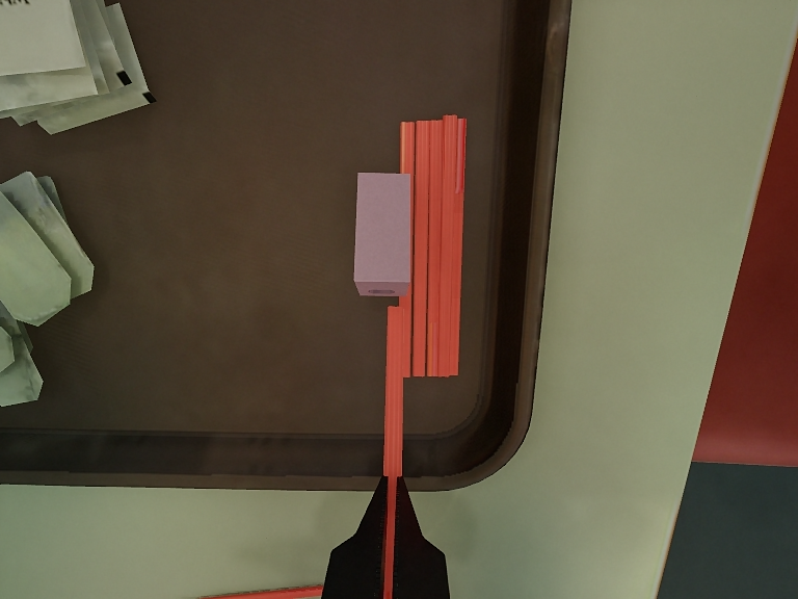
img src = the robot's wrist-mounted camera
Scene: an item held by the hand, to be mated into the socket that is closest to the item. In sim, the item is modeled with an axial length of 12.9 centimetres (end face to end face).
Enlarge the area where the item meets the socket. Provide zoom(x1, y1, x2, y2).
zoom(330, 270, 440, 380)
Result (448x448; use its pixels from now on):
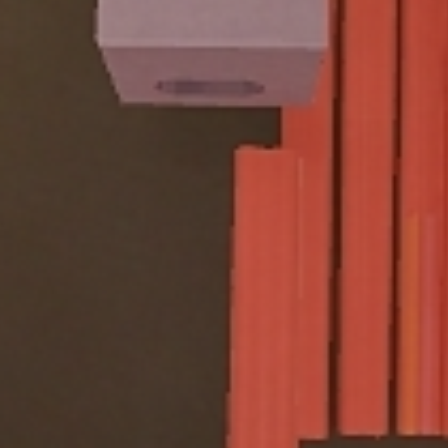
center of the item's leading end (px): [268, 151]
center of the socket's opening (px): [209, 88]
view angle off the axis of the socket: 77°
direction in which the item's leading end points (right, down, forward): [0.01, -0.95, 0.33]
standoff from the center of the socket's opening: 5 mm
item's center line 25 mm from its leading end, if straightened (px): [265, 400]
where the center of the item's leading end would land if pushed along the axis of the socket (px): [268, 103]
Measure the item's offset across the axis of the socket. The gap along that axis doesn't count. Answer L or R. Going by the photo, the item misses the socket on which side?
R
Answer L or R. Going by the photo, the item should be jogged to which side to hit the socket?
L
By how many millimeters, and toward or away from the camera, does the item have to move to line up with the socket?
7 mm toward the camera.
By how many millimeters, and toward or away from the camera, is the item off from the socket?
7 mm away from the camera.
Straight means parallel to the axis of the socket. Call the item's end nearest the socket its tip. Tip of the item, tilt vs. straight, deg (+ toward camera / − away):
-7°
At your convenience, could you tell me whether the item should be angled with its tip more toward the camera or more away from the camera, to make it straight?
Toward
